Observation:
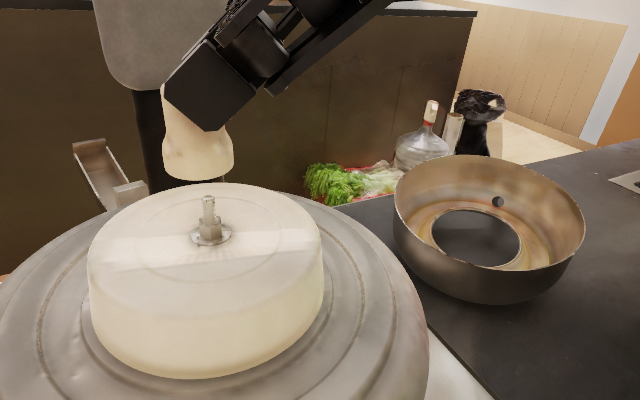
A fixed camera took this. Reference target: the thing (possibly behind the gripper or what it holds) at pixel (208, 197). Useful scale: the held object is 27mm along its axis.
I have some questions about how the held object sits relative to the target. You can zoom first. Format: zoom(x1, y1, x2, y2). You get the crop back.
zoom(140, 130, 260, 250)
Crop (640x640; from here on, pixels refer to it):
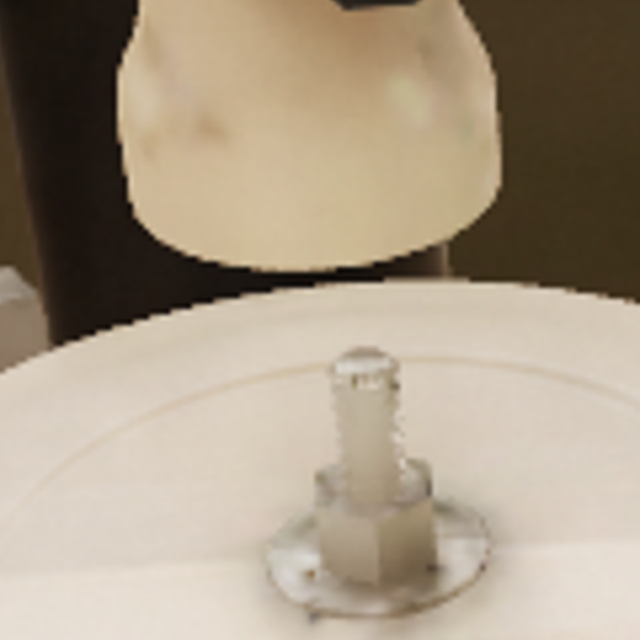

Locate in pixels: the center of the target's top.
[363, 360]

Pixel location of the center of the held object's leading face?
[320, 190]

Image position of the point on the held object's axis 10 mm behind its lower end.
[304, 40]

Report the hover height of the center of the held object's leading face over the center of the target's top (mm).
14.2 mm

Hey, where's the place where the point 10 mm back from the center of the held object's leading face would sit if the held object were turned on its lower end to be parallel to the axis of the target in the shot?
[306, 40]

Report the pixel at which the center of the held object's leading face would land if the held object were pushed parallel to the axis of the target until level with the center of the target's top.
[339, 383]

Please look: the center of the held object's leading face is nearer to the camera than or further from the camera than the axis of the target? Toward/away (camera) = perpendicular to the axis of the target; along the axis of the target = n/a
nearer

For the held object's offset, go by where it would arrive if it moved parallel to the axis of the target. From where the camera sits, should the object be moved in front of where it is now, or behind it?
behind

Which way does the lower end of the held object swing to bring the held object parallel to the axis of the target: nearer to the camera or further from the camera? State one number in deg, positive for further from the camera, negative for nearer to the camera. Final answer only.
1
